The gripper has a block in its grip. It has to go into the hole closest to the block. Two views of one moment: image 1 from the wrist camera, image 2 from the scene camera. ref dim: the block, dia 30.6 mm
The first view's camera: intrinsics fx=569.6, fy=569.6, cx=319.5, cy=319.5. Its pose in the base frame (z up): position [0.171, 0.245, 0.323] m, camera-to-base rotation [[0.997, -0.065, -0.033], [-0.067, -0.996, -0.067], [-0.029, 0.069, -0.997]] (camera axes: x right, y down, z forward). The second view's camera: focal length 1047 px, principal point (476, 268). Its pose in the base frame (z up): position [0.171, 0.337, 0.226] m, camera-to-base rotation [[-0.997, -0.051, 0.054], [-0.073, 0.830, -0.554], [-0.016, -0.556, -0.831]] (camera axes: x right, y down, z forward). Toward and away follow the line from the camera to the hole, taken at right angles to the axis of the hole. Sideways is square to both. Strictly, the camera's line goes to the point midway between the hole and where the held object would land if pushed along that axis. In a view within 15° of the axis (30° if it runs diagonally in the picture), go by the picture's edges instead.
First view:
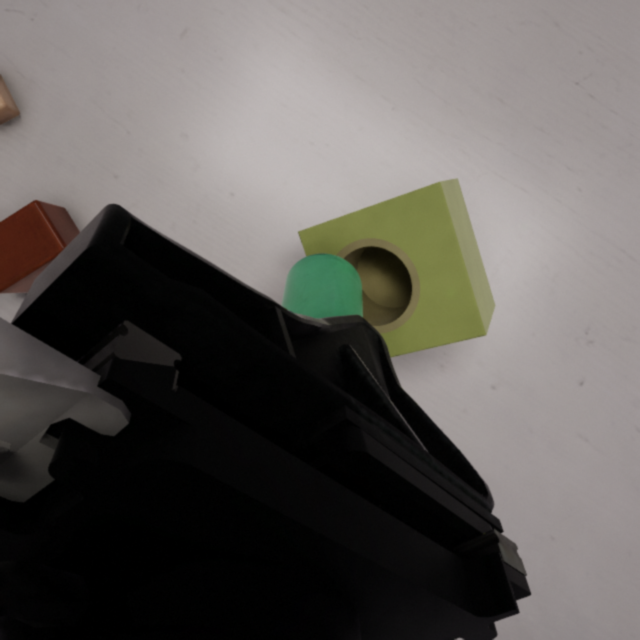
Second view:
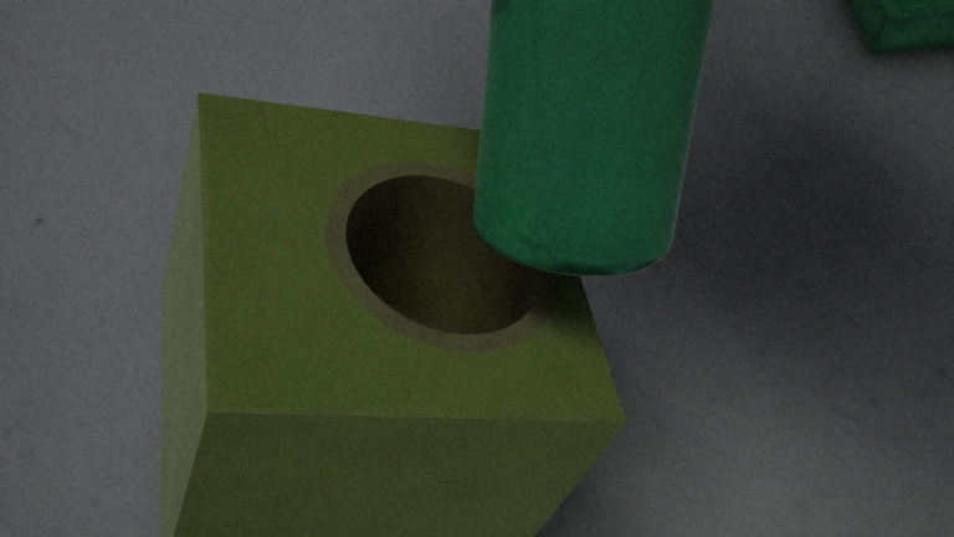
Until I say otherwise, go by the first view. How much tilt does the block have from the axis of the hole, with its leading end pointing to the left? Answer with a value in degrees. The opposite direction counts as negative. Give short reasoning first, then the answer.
Leading end at (323, 285)
20 mm back along its center line: (321, 314)
If it were straight, that would be at (305, 296)
The difference has a component of 14.6 px to the right
At about 2.56 px/mm, that's 14.6 / 2.56 = 5.7 mm
Its back end leans asin(5.7 / 20) = 17° that way, so its leading end points to the left
Answer: 17
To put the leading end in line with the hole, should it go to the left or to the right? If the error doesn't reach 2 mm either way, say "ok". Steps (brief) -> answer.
Leading end at (323, 285), hole at (372, 286)
Gap along the axis ≈ 13.9 mm
Pushed straight in, it lands at (335, 279)
Its miss has a component of 37.3 px to the left
Scale that way ≈ 2.32 px/mm
Offset = 37.3 / 2.32 = 16.1 mm
Answer: Right
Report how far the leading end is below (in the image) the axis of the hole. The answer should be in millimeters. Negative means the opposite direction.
-2.0
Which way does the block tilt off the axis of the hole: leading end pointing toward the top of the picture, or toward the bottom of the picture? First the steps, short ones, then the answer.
Leading end at (323, 285)
20 mm back along its center line: (321, 314)
If it were straight, that would be at (305, 296)
The difference has a component of 17.5 px toward the bottom of the picture
At about 2.65 px/mm, that's 17.5 / 2.65 = 6.6 mm
Its back end leans asin(6.6 / 20) = 19° that way, so its leading end points toward the top of the picture
Answer: Up
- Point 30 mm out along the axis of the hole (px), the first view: (350, 303)
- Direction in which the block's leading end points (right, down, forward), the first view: [0.04, -0.57, 0.82]
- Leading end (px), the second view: (570, 235)
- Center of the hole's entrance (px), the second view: (445, 250)
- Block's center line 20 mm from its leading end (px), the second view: (587, 108)
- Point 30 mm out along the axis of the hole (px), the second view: (511, 112)
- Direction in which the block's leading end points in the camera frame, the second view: [-0.08, 0.90, 0.44]
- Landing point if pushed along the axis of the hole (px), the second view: (537, 292)
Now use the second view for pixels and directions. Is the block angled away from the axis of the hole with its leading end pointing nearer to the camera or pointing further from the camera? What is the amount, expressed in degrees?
16° nearer
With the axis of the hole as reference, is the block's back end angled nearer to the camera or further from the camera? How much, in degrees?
16° further
